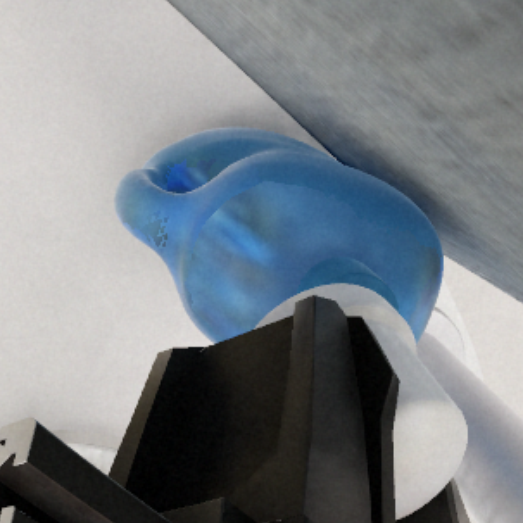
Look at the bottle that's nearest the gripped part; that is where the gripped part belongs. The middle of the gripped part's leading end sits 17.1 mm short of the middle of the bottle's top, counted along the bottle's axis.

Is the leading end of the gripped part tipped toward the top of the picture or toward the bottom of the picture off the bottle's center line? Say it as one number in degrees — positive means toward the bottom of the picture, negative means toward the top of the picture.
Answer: -16
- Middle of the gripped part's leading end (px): (318, 361)
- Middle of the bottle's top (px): (354, 319)
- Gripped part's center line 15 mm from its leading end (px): (368, 426)
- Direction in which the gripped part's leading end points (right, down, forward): [-0.48, -0.46, 0.75]
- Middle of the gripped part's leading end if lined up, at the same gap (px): (383, 354)
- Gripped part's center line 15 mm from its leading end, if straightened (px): (343, 403)
